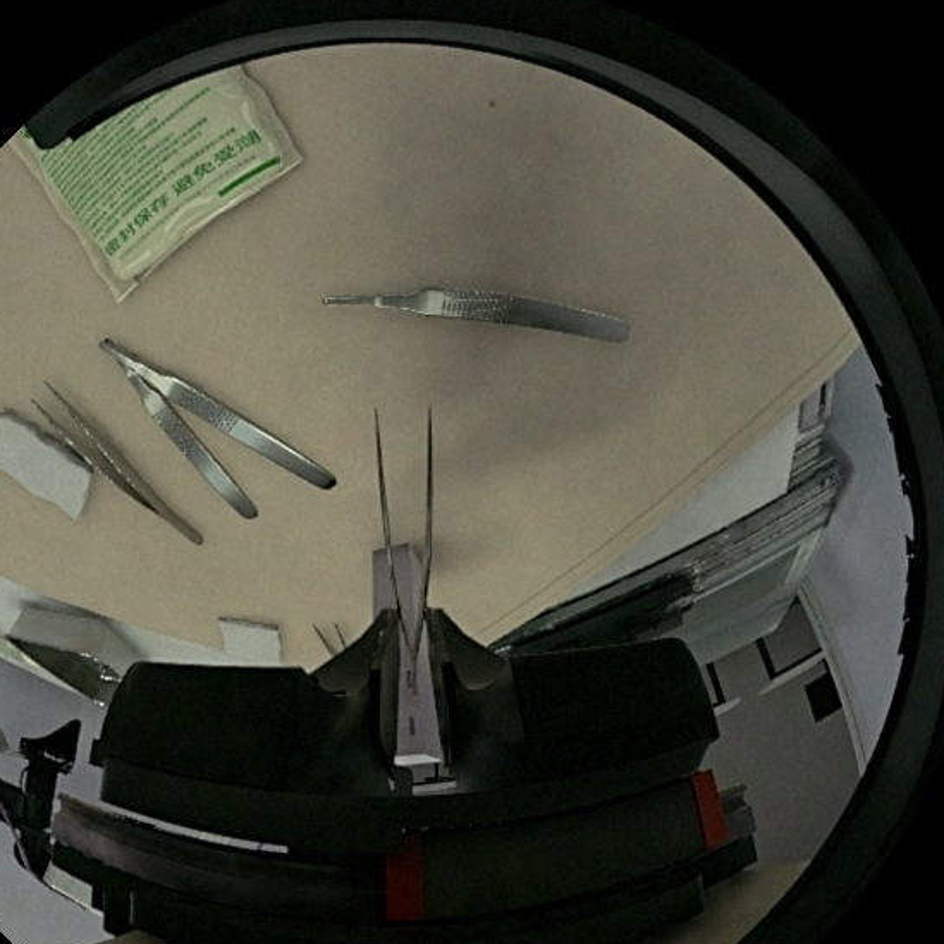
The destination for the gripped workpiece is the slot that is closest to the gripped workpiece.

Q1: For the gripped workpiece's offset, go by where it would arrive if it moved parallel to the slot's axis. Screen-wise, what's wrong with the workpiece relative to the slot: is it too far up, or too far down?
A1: It's too far down on the screen.

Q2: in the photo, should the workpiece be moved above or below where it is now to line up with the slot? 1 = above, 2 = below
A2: 1

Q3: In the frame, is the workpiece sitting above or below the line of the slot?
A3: Below

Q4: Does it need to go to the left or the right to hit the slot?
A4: left

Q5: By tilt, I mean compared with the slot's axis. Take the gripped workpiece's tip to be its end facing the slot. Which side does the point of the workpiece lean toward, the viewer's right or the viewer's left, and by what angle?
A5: The viewer's left, 14.8°

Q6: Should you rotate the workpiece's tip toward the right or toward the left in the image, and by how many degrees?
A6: Toward the right, 14.8°

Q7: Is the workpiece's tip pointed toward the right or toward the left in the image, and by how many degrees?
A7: Toward the left, 14.8°

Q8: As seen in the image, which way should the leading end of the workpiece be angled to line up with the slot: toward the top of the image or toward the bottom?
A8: top
